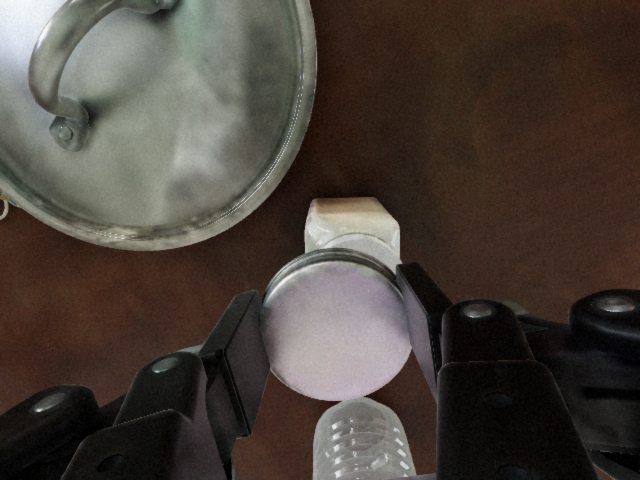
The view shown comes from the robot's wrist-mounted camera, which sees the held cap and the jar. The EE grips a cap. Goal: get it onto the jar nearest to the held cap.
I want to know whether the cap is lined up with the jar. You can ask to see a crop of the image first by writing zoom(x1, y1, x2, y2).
zoom(230, 220, 460, 450)
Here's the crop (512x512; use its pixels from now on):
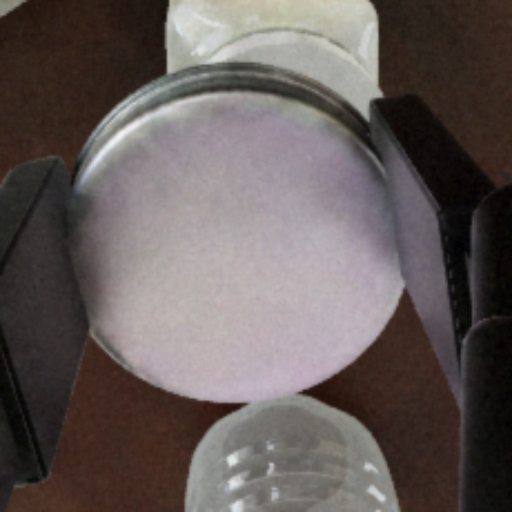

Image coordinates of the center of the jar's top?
(284, 151)

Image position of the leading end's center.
(233, 218)

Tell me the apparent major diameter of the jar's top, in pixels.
226 px

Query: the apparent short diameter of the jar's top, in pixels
209 px

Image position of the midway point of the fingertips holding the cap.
(226, 189)

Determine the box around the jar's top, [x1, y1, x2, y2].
[173, 43, 397, 253]

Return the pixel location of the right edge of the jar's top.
(397, 134)

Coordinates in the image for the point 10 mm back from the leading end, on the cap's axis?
(234, 255)

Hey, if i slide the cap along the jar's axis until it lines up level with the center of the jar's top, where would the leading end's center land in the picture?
(227, 133)

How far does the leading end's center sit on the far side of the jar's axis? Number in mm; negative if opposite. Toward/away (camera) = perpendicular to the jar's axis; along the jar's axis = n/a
-4.8

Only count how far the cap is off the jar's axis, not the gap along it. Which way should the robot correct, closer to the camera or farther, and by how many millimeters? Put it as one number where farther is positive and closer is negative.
+4.8 mm

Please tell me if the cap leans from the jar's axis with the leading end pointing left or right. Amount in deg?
right, 1°

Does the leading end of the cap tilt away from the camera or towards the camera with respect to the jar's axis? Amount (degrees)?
towards, 1°
